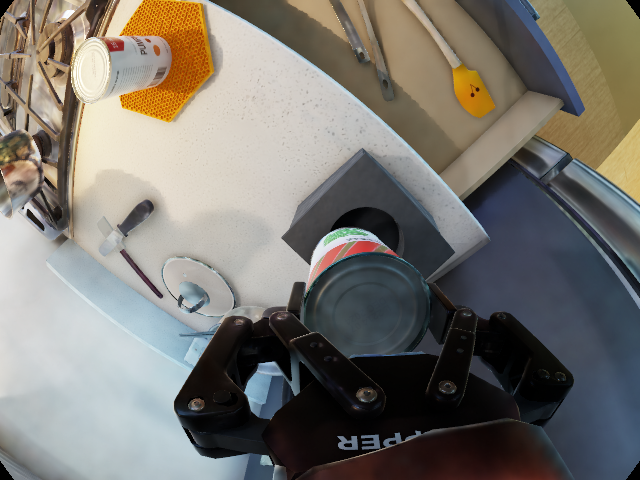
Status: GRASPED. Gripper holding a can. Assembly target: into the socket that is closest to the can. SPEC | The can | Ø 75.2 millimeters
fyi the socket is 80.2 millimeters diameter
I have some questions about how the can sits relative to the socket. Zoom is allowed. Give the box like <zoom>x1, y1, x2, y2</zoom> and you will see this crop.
<zoom>190, 140, 420, 370</zoom>
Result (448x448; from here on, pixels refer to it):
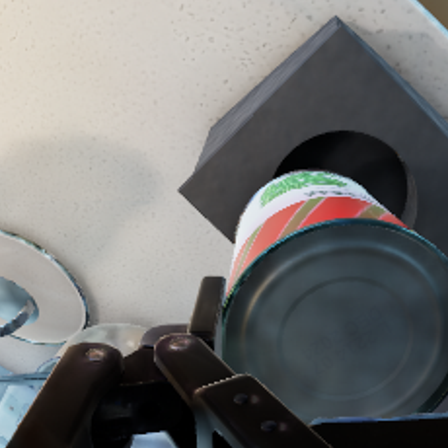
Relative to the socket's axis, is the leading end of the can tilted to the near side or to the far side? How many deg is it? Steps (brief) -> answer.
Leading end at (311, 245)
50 mm back along its center line: (323, 278)
If it were straight, that would be at (310, 287)
The difference has a component of 7.9 px to the near side
At about 2.29 px/mm, that's 7.9 / 2.29 = 3.4 mm
Its rear end leans asin(3.4 / 50) = 4° that way, so its leading end points to the far side
So: 4° to the far side
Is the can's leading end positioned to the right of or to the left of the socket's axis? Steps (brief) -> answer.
Leading end at (311, 245), socket at (343, 206)
Gap along the axis ≈ 25.8 mm
Pushed straight in, it lands at (311, 229)
Its miss has a component of 33.3 px left
Scale that way ≈ 1.88 px/mm
Offset = 33.3 / 1.88 = 17.7 mm
So: left
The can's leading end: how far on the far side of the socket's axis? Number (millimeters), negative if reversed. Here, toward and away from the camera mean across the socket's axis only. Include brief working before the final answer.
Leading end at (311, 245), socket at (343, 206)
Gap along the axis ≈ 25.8 mm
Pushed straight in, it lands at (311, 229)
Its miss has a component of 19.9 px to the far side
Scale that way ≈ 1.8 px/mm
Offset = 19.9 / 1.8 = 11.1 mm
So: 11.1
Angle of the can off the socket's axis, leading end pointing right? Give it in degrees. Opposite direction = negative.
-6
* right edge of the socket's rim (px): (417, 199)
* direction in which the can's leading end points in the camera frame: [0.01, -0.17, 0.99]
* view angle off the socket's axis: 16°
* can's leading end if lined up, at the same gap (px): (346, 220)
